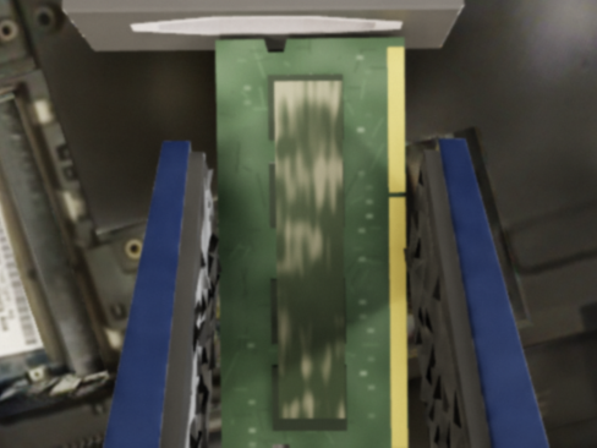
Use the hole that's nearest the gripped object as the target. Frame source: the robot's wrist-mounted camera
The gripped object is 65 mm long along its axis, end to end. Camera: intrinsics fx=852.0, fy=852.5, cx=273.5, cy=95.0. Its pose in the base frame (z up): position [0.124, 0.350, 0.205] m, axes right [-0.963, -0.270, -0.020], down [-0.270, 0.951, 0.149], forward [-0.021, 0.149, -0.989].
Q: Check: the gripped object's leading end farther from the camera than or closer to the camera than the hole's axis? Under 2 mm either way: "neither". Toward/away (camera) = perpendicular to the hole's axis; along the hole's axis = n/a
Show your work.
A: Leading end at (309, 38), hole at (266, 25)
Gap along the axis ≈ 1.1 mm
Pushed straight in, it lands at (309, 32)
Its miss has a component of 6.9 px farther from the camera
Scale that way ≈ 2.14 px/mm
Offset = 6.9 / 2.14 = 3.2 mm
=> farther
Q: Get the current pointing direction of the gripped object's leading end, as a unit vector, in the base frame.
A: [0.28, -0.95, -0.12]
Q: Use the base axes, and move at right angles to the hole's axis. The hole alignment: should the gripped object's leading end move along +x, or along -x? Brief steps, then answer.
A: Move right ≈ -6.6 mm, along [-0.96, -0.28, 0.00]
Move farther from the camera ≈ -3.2 mm, along [-0.11, 0.38, -0.92]
x: -6.6 × -0.96 + -3.2 × -0.11 = 6.7 mm
=> +x
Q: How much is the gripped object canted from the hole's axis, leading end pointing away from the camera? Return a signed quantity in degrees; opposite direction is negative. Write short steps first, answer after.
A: If it were straight, the gripped object would be seen about 72° from end-on
It's seen about 88° from end-on
Its rear end leans 88 - 72 = 16° farther from the camera, so its leading end points closer to the camera
=> -16
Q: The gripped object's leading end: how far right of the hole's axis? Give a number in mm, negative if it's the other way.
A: 6.6
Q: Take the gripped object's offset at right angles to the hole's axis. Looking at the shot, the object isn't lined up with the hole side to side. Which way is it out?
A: Right
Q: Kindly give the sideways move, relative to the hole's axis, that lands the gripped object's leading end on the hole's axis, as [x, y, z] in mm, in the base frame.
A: [6.7, 0.6, 3.0]
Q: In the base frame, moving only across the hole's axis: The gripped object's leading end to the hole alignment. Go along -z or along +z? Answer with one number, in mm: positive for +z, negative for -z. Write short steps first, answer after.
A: Move right ≈ -6.6 mm, along [-0.96, -0.28, 0.00]
Move farther from the camera ≈ -3.2 mm, along [-0.11, 0.38, -0.92]
z: -6.6 × 0.0 + -3.2 × -0.92 = 2.9 mm
=> 2.9
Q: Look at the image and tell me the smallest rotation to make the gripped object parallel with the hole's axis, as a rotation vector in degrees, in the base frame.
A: [15, 5, 0]
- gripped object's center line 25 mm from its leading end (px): (311, 200)
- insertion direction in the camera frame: [0.00, -0.97, 0.25]
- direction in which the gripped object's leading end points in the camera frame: [-0.01, -1.00, -0.03]
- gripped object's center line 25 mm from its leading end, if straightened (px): (311, 200)
